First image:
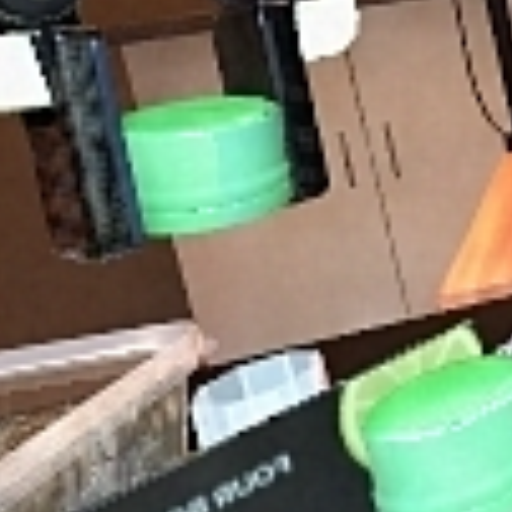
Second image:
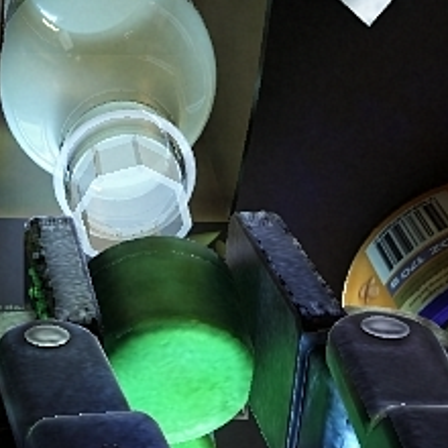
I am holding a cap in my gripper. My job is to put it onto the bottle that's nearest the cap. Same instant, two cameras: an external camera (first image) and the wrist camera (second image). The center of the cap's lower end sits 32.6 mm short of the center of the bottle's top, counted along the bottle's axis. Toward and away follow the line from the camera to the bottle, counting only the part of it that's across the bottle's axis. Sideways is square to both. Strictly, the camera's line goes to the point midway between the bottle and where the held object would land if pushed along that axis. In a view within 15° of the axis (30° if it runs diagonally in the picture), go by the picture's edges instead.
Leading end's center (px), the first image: (207, 207)
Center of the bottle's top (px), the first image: (257, 378)
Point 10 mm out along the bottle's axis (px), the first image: (244, 326)
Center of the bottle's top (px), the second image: (132, 219)
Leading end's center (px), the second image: (149, 304)
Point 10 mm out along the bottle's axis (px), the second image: (137, 246)
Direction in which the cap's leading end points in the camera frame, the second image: [-0.02, -0.64, 0.77]
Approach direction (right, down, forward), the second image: [0.04, -0.51, 0.86]
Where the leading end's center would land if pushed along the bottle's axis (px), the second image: (131, 208)
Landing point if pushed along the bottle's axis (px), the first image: (251, 376)

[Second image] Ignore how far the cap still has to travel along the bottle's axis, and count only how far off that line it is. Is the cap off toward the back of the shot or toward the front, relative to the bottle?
Toward the front

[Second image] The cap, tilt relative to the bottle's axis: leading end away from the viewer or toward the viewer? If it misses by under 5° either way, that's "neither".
Toward

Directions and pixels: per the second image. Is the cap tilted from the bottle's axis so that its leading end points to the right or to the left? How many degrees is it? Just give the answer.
Left, 1°

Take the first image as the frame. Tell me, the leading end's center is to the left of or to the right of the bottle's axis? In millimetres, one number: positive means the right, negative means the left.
-0.9

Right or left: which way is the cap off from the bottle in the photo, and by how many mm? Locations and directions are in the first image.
Left, 0.9 mm
